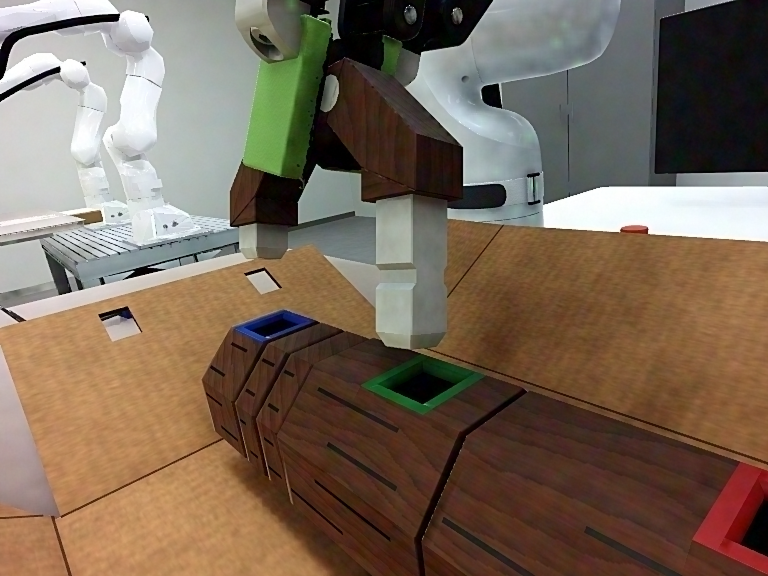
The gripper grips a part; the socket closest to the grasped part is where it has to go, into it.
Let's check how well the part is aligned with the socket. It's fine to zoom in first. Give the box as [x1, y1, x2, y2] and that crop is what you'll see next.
[260, 160, 550, 450]
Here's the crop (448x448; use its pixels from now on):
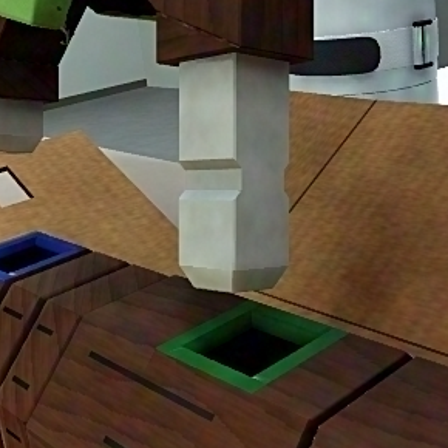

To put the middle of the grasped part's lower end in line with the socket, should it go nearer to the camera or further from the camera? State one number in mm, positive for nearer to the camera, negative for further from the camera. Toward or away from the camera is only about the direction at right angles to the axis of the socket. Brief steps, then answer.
Bottom at (233, 288), socket at (251, 340)
Gap along the axis ≈ 8.1 mm
Pushed straight in, it lands at (239, 336)
Its miss has a component of 5.2 px further from the camera
Scale that way ≈ 3.1 px/mm
Offset = 5.2 / 3.1 = 1.7 mm
So: 1.7

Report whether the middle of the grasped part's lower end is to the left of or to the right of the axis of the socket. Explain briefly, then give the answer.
Bottom at (233, 288), socket at (251, 340)
Gap along the axis ≈ 8.1 mm
Pushed straight in, it lands at (239, 336)
Its miss has a component of 11.4 px to the left
Scale that way ≈ 6.56 px/mm
Offset = 11.4 / 6.56 = 1.7 mm
So: Left

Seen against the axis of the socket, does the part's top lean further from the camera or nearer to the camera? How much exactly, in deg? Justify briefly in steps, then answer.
If it were straight, the part would be seen about 66° from end-on
It's seen about 83° from end-on
Its top leans 83 - 66 = 17° further from the camera, so its bottom points nearer to the camera
So: 17° further

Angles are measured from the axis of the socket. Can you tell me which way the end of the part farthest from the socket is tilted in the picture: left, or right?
Right

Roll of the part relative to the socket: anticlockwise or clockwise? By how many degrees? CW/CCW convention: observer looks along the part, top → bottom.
2° anticlockwise

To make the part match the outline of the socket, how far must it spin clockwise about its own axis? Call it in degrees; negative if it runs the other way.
2

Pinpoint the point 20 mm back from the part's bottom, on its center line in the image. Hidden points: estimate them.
(233, 155)

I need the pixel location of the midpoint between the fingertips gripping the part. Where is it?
(89, 12)

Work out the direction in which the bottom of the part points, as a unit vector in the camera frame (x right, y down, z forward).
[0.00, 1.00, 0.01]

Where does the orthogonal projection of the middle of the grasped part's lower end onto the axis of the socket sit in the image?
(245, 291)
